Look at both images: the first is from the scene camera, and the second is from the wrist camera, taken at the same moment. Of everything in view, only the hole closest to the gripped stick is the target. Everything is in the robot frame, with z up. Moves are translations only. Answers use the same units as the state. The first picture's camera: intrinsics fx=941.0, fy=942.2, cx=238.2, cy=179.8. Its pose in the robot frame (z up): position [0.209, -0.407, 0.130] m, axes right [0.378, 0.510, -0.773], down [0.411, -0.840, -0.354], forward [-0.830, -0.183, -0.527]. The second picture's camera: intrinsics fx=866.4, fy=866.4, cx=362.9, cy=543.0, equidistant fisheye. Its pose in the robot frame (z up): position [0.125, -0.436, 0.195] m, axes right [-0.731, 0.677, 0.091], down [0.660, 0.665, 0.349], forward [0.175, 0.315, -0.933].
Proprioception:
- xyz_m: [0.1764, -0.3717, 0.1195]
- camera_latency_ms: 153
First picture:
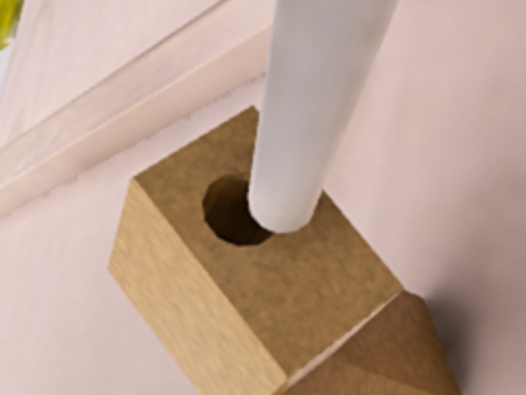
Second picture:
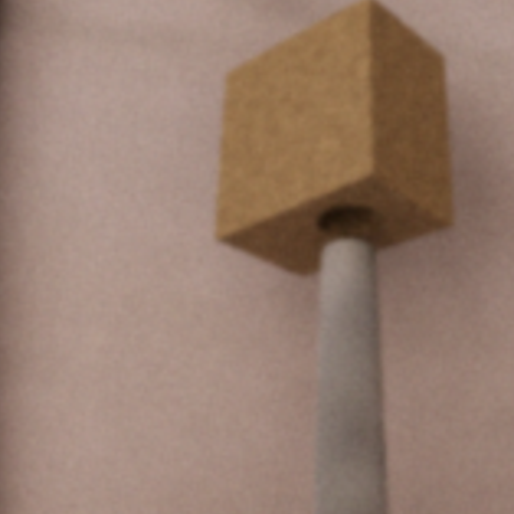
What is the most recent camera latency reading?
153 ms
